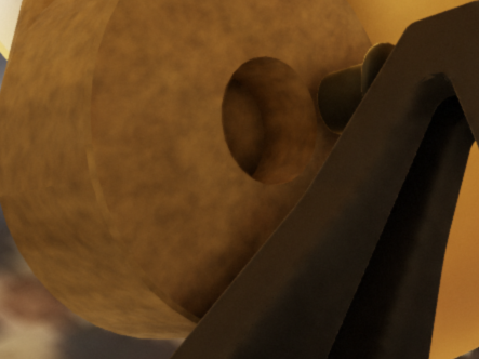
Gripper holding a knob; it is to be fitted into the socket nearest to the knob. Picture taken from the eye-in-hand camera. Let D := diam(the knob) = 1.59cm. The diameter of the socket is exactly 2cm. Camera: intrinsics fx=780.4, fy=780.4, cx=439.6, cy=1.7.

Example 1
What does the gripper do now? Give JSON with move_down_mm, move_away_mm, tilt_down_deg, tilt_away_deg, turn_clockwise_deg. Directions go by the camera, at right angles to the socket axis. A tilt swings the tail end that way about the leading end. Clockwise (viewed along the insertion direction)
{"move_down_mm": 0.2, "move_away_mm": -11.4, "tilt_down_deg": 0, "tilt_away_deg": -6, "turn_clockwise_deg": 0}
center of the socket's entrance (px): (272, 119)
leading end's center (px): (335, 103)
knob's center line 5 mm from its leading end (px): (359, 98)
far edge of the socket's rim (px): (315, 109)
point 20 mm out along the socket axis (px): (370, 97)
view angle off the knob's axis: 55°
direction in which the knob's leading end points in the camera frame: [-0.87, 0.24, 0.44]
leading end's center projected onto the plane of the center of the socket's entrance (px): (320, 107)
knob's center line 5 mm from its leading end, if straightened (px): (358, 98)
